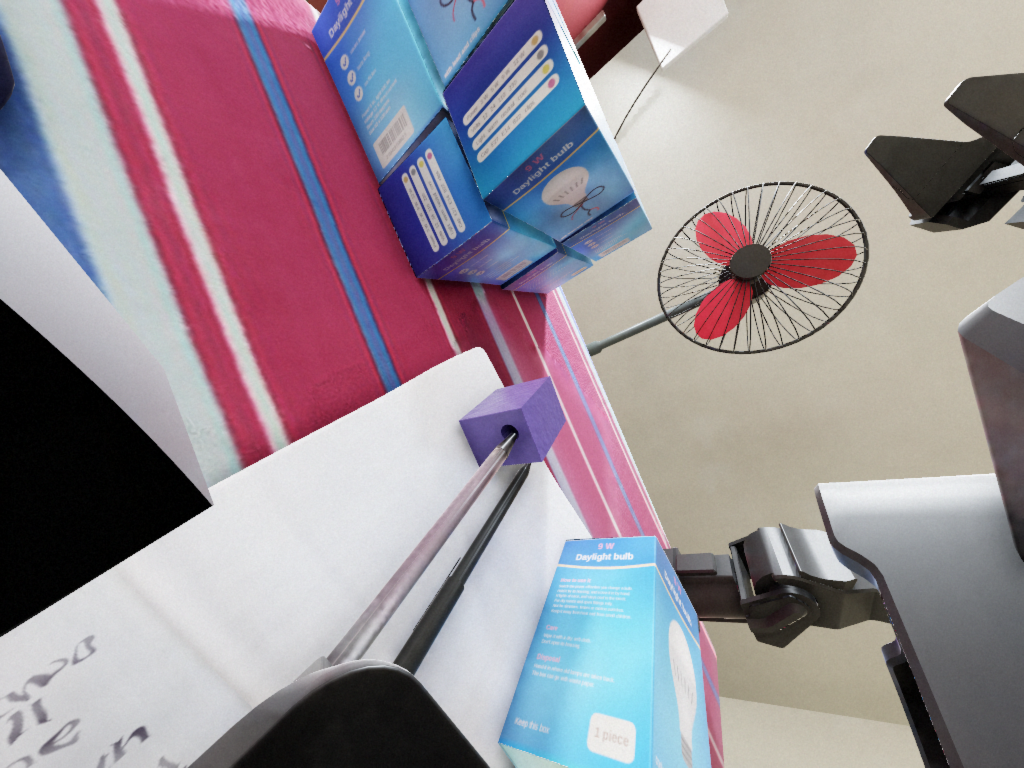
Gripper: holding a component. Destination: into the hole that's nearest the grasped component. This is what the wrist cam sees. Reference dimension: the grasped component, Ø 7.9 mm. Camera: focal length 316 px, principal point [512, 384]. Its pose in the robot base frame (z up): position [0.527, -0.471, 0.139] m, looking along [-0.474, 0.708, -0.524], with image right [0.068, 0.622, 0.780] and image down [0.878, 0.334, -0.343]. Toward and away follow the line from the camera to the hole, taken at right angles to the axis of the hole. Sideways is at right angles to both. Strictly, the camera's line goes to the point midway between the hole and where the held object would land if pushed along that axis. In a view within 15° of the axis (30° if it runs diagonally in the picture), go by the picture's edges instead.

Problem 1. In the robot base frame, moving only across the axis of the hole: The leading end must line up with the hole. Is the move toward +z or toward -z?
-z

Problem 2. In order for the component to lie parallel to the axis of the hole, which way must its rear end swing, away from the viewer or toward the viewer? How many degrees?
4° toward

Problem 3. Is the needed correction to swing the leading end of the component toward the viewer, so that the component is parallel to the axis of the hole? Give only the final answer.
No

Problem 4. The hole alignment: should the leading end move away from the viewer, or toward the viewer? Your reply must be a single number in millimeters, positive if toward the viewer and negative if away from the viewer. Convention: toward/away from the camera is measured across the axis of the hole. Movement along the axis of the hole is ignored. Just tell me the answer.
-2.0

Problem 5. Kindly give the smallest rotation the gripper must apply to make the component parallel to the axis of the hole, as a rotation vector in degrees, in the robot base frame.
[-2, -2, -3]

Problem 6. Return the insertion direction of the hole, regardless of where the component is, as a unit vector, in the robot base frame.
[-0.69, 0.73, 0.00]
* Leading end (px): [514, 434]
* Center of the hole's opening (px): [509, 433]
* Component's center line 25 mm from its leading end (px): [492, 464]
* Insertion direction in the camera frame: [0.41, -0.36, 0.84]
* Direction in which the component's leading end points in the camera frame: [0.42, -0.41, 0.81]

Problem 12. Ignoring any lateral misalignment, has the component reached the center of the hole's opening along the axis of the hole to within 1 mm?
Yes
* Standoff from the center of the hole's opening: 0.8 mm
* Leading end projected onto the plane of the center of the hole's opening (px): [515, 434]
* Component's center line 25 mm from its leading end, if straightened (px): [493, 461]
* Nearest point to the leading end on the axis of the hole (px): [509, 434]
